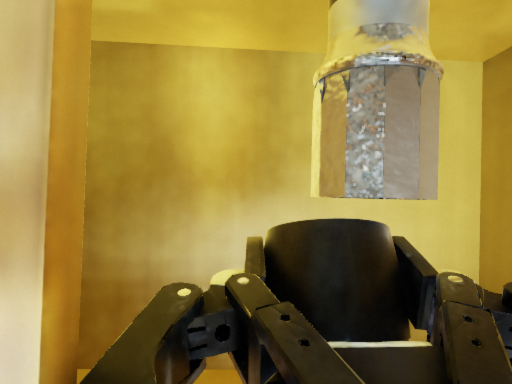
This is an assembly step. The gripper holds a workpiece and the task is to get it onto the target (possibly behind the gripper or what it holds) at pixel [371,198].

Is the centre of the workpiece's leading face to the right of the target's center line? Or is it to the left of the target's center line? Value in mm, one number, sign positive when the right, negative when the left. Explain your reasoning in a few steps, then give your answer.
Leading end at (326, 230), target at (371, 198)
Gap along the axis ≈ 14.1 mm
Pushed straight on, it lands at (327, 197)
Its miss has a component of 44.7 px to the left
Scale that way ≈ 2.45 px/mm
Offset = 44.7 / 2.45 = 18.2 mm
=> -18.2
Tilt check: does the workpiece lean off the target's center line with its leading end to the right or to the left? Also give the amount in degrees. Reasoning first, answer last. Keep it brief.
Leading end at (326, 230)
30 mm back along its center line: (330, 304)
If it were straight, that would be at (324, 301)
The difference has a component of 7.2 px to the right
At about 2.47 px/mm, that's 7.2 / 2.47 = 2.9 mm
Its rear end leans asin(2.9 / 30) = 6° that way, so its leading end points to the left
=> Left, 6°
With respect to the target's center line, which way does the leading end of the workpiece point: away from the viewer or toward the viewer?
Away
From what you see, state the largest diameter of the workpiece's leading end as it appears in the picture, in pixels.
124 px
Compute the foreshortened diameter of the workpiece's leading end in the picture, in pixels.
22 px
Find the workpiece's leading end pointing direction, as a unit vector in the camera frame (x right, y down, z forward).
[-0.01, -0.96, 0.28]
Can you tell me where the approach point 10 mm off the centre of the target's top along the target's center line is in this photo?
(371, 222)
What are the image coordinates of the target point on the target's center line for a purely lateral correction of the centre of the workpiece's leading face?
(370, 232)
